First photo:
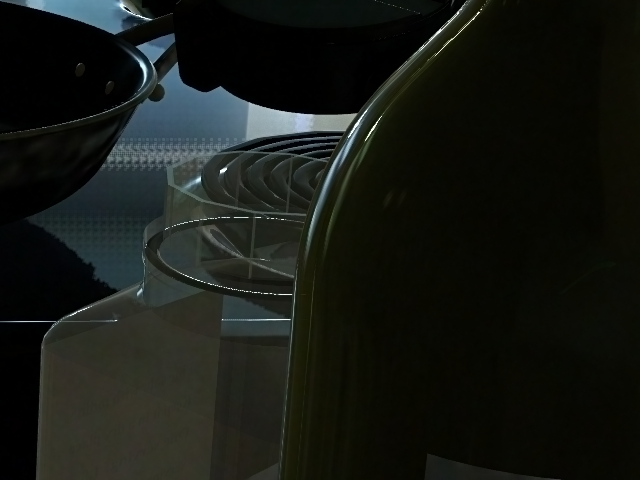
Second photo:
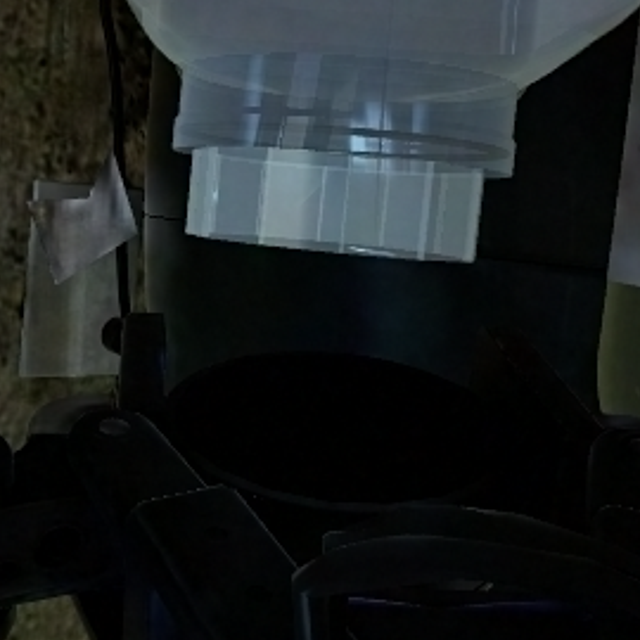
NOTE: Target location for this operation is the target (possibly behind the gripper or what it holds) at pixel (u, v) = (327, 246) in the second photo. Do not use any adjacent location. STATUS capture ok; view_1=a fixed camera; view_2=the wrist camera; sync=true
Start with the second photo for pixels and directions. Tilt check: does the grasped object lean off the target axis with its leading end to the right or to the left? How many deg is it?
2° left

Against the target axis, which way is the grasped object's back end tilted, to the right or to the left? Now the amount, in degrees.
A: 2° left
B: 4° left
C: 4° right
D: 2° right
D

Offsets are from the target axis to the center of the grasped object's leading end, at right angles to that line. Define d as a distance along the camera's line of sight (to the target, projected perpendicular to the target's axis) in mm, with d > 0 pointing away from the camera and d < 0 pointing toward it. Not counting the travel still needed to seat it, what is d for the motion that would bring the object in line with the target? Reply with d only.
13.6

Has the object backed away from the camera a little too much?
No

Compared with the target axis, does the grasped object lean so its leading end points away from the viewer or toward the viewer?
toward

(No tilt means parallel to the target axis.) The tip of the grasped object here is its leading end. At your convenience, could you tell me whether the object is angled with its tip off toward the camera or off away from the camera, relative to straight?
Toward

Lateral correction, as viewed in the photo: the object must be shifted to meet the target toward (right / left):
Left

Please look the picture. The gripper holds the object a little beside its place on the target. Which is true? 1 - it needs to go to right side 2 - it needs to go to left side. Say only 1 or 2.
2

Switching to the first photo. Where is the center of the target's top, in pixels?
[274, 181]

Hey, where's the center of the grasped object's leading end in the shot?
[332, 59]

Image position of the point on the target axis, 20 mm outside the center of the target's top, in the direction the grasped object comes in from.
[282, 93]

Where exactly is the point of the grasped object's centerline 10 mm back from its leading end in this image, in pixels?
[331, 17]

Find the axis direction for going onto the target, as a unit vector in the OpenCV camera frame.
[-0.09, 0.95, 0.31]

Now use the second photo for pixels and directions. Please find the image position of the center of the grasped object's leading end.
[333, 417]

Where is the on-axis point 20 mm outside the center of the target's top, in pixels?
[316, 360]

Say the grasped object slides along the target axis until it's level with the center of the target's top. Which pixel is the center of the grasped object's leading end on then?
[350, 251]

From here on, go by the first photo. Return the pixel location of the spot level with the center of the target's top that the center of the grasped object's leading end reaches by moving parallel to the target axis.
[321, 173]

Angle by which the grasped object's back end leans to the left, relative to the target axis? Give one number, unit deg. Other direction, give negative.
6

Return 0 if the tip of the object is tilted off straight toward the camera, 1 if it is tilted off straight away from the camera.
1

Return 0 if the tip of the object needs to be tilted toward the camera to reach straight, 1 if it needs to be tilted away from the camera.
0
